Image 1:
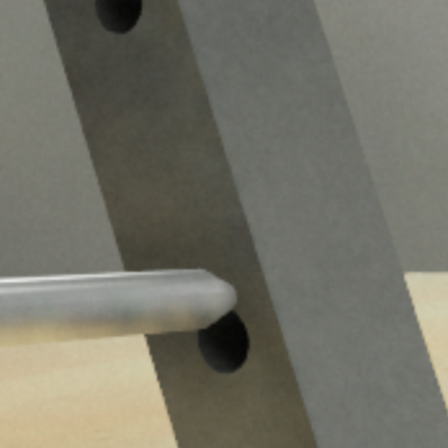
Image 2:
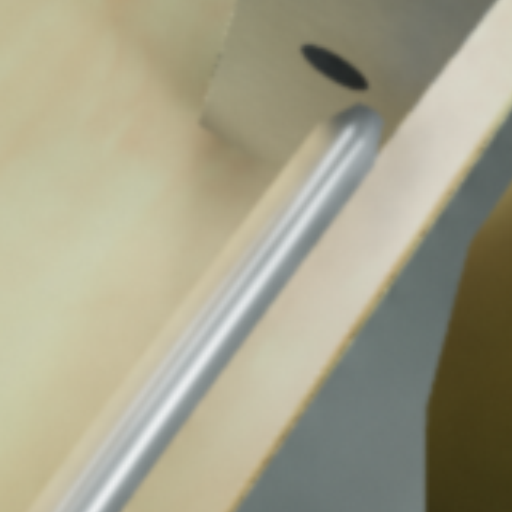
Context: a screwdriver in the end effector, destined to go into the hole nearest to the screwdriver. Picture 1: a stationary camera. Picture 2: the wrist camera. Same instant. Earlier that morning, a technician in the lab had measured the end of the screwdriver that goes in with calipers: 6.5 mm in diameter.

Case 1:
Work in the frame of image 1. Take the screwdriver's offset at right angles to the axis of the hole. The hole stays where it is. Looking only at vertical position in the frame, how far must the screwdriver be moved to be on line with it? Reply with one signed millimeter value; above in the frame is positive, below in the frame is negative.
-4.6 mm
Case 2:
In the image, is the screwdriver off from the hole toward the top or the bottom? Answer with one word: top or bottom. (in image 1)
top
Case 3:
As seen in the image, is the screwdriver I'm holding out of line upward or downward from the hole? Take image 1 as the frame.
upward
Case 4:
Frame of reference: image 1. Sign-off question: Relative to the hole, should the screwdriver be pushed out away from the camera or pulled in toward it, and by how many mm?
Out away from the camera, 4.5 mm
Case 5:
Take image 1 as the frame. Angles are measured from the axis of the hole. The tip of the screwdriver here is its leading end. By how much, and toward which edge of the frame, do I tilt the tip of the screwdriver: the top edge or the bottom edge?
4° toward the top edge
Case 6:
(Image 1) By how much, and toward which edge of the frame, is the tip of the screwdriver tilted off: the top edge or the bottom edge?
4° toward the bottom edge
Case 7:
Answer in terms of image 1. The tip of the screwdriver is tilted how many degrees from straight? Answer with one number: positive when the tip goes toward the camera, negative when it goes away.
+5°
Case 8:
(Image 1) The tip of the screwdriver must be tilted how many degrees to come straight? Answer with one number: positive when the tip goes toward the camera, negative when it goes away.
-5°
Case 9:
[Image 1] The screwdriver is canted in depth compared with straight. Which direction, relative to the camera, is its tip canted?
Toward the camera
